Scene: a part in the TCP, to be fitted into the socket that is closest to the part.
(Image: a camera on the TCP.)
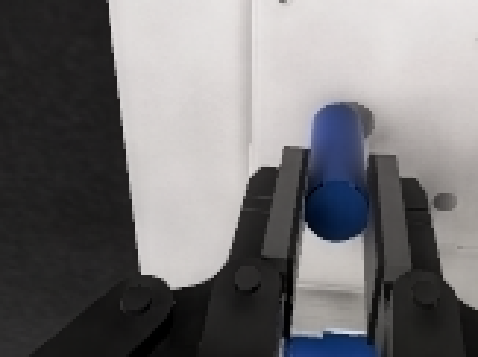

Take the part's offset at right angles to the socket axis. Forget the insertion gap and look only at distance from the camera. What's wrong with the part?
Too close to the camera.

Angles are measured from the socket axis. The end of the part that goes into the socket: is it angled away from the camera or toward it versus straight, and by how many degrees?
Away from the camera, 18°

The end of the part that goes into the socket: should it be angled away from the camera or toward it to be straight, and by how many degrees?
Toward the camera, 18°
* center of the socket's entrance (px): (348, 123)
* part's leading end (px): (336, 126)
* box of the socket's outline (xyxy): [322, 102, 374, 142]
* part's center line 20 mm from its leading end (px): (336, 155)
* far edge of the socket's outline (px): (347, 142)
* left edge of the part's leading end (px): (311, 125)
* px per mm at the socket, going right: 3.0
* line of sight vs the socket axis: 41°
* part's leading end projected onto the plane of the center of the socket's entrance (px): (337, 113)
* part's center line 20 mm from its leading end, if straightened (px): (333, 173)
